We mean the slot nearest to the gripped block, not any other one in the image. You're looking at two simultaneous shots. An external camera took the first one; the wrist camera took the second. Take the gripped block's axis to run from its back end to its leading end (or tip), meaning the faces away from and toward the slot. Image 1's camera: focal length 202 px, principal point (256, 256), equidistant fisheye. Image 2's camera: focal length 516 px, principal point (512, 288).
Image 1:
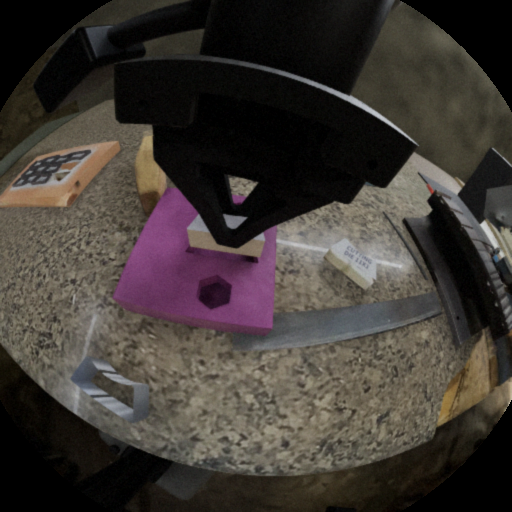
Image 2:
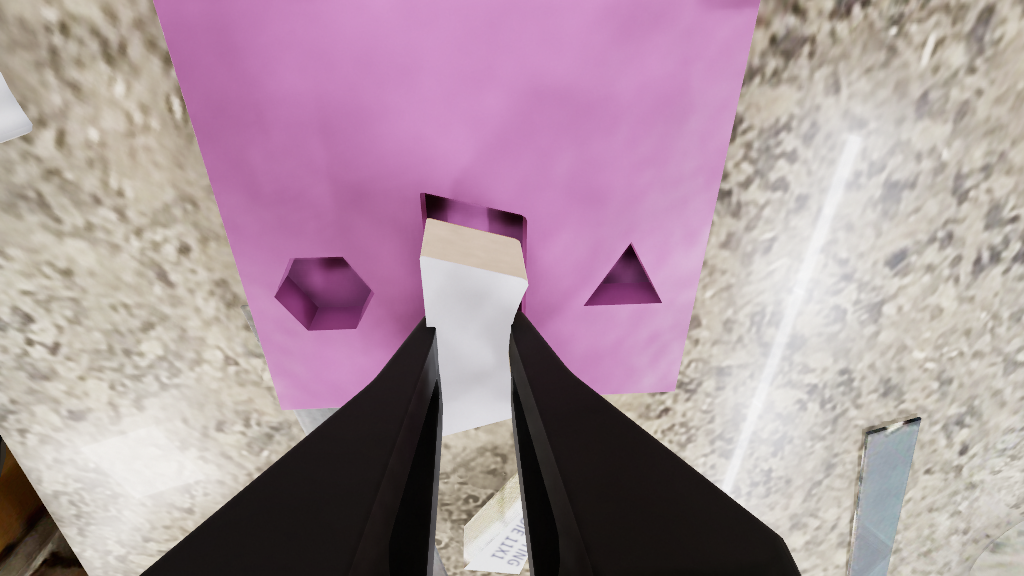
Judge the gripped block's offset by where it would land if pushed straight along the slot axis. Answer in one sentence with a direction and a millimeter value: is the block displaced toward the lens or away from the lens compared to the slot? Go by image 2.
It is displaced 2.1 mm away from the lens.

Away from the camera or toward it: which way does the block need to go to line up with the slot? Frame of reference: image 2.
toward

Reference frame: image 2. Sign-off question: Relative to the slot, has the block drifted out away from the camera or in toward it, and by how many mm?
Out away from the camera, 2.1 mm
